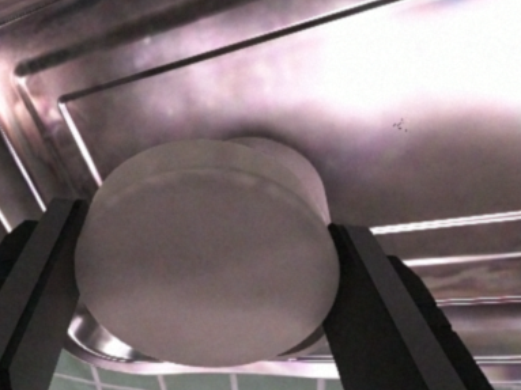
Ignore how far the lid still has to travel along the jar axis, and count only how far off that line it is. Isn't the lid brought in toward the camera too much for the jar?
Yes

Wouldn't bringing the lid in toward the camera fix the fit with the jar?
No

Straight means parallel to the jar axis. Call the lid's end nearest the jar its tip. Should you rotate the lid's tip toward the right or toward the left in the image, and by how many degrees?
Toward the right, 10°

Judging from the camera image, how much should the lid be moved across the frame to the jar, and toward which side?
11.8 mm toward the right

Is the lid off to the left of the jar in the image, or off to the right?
It's off to the left.

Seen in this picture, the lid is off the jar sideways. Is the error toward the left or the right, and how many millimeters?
Toward the left, 11.8 mm
